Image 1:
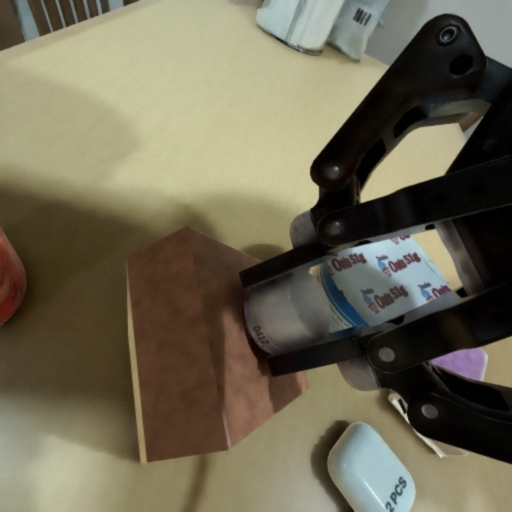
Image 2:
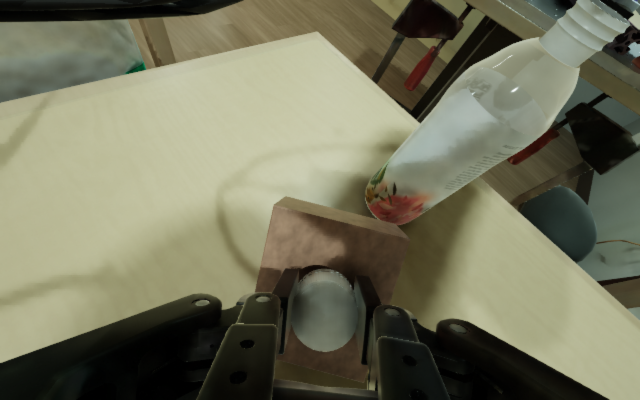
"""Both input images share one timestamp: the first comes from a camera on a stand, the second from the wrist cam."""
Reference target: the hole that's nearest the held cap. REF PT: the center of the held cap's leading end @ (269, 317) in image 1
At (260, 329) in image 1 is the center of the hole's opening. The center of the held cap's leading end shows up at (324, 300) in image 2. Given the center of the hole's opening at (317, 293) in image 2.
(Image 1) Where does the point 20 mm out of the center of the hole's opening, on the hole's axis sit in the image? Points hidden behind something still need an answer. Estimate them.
(301, 316)
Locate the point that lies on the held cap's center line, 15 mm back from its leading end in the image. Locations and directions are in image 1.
(295, 308)
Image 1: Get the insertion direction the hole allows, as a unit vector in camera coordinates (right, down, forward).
[-0.87, 0.35, 0.33]
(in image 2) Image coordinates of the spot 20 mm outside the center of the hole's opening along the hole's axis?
(314, 316)
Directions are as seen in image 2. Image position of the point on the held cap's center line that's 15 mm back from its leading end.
(324, 309)
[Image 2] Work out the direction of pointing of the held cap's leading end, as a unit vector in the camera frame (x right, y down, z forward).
[0.02, 0.13, 0.99]
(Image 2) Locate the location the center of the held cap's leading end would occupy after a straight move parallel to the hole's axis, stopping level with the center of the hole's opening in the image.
(324, 294)
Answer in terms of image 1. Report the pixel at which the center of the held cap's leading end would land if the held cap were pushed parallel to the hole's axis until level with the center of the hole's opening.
(258, 320)
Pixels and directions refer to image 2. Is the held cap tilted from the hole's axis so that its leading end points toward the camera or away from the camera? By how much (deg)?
16.7° away
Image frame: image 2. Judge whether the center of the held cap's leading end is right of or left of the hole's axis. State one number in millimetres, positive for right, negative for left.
4
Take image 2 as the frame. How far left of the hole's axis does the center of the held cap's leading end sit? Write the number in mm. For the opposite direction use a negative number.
-4
